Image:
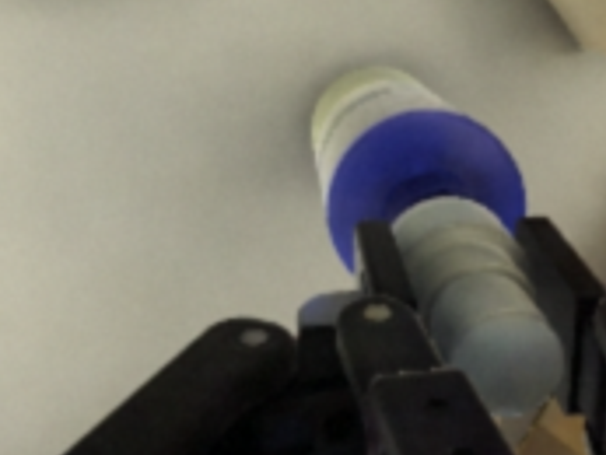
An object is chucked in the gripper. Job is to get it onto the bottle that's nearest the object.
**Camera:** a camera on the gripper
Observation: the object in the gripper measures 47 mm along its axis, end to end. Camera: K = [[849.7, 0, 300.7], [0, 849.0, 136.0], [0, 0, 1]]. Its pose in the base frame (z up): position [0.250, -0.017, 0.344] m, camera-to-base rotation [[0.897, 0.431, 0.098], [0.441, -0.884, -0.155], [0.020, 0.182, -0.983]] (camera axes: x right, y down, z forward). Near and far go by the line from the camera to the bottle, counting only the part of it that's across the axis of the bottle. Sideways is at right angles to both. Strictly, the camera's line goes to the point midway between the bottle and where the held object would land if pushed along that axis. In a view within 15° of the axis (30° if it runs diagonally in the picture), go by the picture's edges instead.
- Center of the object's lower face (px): [445, 261]
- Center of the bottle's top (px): [439, 230]
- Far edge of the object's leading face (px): [477, 315]
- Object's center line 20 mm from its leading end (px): [466, 296]
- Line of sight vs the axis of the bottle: 20°
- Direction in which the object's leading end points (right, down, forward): [-0.02, -0.18, 0.98]
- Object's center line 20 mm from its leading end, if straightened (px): [465, 297]
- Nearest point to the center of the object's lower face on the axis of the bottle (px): [458, 261]
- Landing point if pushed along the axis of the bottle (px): [427, 230]

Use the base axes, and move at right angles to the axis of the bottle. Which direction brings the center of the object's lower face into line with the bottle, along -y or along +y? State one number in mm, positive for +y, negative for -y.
1.1

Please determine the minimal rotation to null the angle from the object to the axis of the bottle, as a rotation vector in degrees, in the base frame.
[0, 0, 0]

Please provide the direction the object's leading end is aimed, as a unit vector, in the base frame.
[0.00, -0.01, -1.00]

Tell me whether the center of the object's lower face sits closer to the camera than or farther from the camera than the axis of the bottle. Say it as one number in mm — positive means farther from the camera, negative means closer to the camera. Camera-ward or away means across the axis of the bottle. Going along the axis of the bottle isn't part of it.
-1.5

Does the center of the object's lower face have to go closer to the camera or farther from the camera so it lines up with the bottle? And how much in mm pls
1.5 mm farther

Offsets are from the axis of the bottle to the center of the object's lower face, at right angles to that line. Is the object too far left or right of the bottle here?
left

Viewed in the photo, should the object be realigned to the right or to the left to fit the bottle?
Right

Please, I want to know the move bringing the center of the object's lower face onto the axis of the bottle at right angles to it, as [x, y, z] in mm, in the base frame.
[2.5, 1.1, 0.0]
